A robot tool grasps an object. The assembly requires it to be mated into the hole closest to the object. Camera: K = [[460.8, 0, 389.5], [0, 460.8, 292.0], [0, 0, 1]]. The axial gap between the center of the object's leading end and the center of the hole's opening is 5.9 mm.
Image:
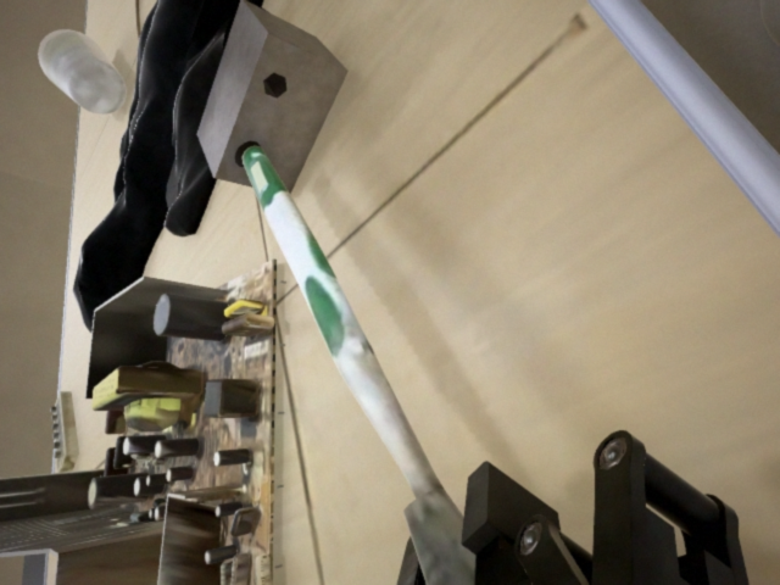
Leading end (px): (253, 156)
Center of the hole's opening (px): (248, 154)
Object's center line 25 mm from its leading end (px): (268, 186)
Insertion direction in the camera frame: [-0.43, -0.68, 0.59]
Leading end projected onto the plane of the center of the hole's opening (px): (249, 149)

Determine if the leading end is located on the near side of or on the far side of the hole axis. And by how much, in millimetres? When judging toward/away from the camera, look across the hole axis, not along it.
2 mm to the near side

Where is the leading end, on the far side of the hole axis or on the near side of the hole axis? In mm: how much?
2 mm to the near side

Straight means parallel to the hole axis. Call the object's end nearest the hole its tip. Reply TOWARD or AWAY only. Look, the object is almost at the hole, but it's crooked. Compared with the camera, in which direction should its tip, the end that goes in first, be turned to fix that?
TOWARD
